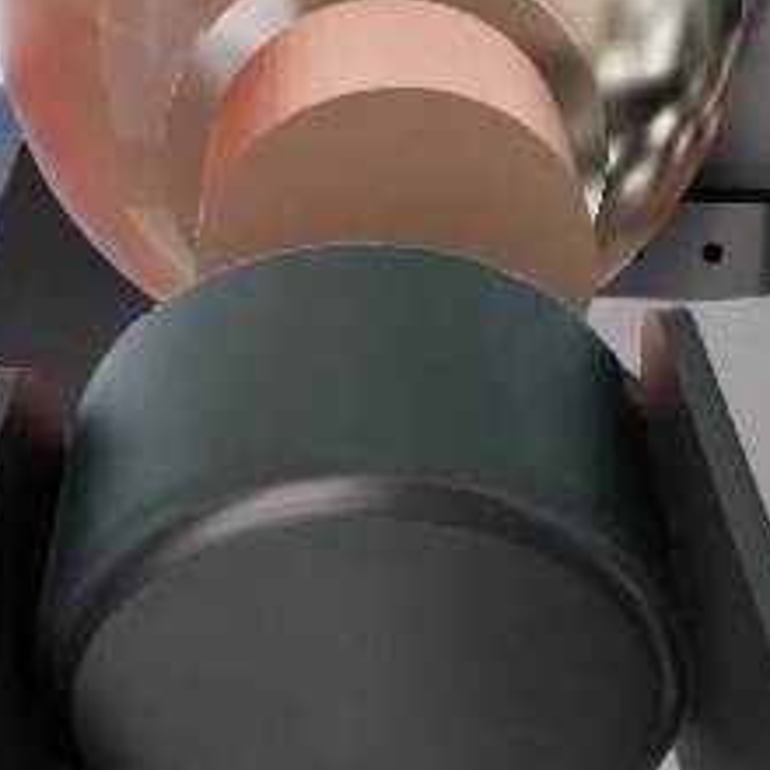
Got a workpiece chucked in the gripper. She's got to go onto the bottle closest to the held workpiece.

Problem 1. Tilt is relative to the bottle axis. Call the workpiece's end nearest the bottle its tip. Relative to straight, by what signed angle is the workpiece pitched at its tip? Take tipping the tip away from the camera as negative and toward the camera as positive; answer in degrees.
+3°
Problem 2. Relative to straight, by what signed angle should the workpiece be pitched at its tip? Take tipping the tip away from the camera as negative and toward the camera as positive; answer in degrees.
-3°
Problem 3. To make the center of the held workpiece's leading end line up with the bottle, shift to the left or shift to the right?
right
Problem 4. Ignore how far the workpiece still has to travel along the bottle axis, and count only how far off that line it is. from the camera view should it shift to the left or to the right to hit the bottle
to the right
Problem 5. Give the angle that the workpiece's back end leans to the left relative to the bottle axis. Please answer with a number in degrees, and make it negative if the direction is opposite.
1
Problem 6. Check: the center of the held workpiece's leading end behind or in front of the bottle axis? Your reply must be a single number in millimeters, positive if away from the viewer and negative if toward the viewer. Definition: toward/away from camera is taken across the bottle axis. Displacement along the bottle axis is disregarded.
1.7
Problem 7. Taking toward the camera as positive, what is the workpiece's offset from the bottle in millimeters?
-1.7 mm
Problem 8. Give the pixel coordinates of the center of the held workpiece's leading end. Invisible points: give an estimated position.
(362, 484)
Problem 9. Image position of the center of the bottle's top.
(398, 278)
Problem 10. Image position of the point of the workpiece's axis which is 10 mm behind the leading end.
(365, 623)
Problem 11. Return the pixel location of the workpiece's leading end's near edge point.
(339, 238)
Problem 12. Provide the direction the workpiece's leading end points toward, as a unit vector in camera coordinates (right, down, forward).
[-0.04, -0.67, 0.74]
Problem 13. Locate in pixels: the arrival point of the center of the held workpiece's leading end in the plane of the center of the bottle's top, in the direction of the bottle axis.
(353, 305)
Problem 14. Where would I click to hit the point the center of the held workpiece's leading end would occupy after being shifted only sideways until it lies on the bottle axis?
(415, 455)
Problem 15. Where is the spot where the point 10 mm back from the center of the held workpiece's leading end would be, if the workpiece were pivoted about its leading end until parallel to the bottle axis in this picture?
(369, 614)
